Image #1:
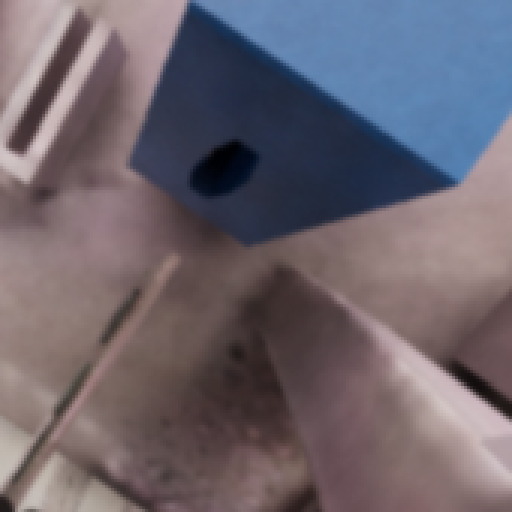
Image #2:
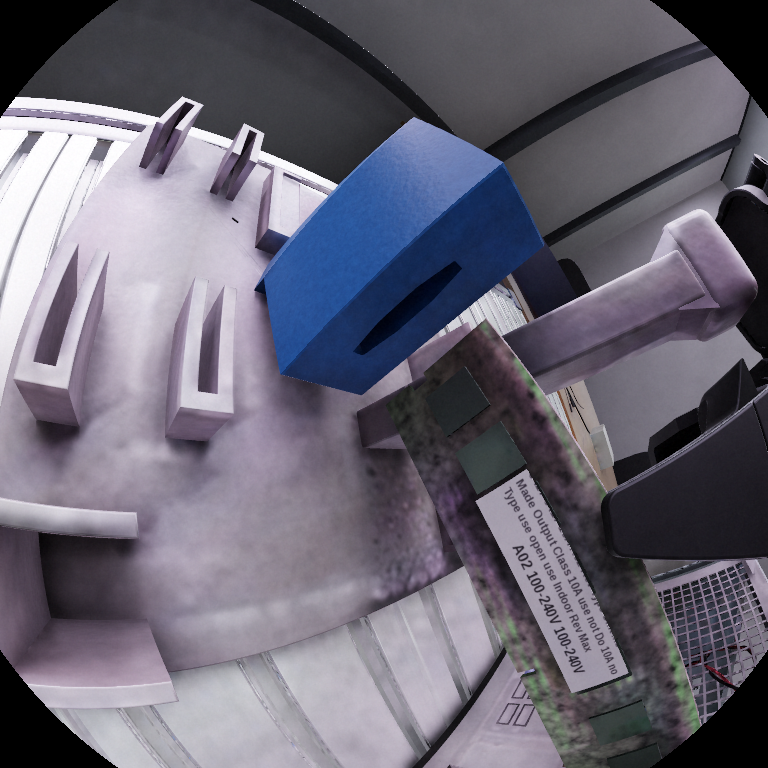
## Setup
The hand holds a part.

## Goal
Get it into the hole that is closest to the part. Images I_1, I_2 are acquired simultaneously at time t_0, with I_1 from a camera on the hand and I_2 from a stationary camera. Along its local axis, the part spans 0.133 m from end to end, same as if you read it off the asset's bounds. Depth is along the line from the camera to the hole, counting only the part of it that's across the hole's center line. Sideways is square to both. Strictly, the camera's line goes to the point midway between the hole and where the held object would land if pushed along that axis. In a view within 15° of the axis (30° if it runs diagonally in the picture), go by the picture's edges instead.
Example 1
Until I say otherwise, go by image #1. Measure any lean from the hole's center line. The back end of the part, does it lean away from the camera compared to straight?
No
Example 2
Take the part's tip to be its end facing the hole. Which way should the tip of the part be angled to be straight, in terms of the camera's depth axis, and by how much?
Toward the camera, 3°
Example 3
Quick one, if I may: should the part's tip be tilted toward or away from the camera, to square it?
Toward
